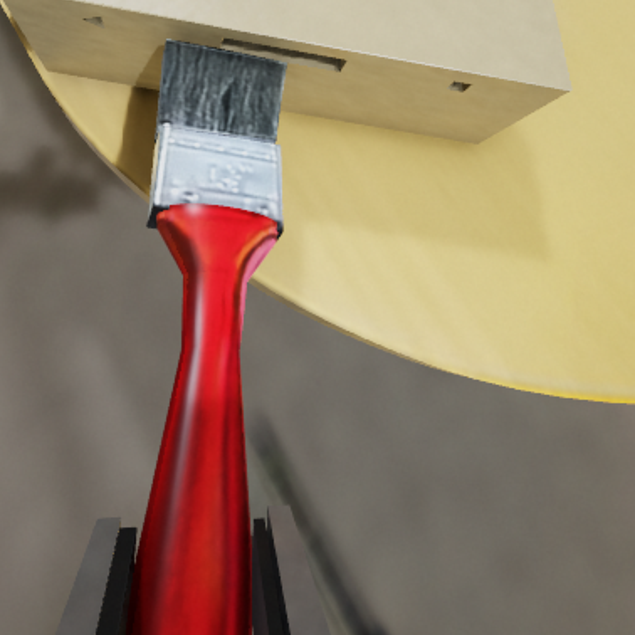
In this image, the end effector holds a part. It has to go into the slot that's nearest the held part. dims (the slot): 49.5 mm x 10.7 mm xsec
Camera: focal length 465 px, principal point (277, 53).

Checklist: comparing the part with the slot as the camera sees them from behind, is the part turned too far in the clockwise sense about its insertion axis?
Yes
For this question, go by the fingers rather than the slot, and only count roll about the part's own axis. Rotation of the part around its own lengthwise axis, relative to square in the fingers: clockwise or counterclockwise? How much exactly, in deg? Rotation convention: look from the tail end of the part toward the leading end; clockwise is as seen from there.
9.3° clockwise
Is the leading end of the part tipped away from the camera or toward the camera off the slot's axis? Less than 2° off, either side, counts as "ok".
Away
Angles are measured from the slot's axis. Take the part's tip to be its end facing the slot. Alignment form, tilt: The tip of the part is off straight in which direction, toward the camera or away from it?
The tip is off straight by 20.8° away from the camera.
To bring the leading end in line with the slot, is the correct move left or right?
Right
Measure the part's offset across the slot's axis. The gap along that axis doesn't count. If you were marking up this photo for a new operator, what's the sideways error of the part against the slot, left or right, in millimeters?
Left, 21.9 mm
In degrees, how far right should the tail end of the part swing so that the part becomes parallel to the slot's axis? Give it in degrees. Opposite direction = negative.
-6.9
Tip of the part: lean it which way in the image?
Right
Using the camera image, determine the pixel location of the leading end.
(226, 58)
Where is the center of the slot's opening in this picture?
(283, 55)
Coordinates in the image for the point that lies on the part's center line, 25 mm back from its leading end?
(223, 105)
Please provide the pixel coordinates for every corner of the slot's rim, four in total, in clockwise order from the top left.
(221, 37), (347, 60), (340, 72), (220, 50)
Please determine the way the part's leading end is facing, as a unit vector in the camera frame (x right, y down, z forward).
[-0.05, -0.65, 0.76]
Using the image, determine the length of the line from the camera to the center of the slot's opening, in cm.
18.4 cm
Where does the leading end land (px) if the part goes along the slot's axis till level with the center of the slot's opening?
(228, 49)
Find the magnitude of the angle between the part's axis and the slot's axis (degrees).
21.8
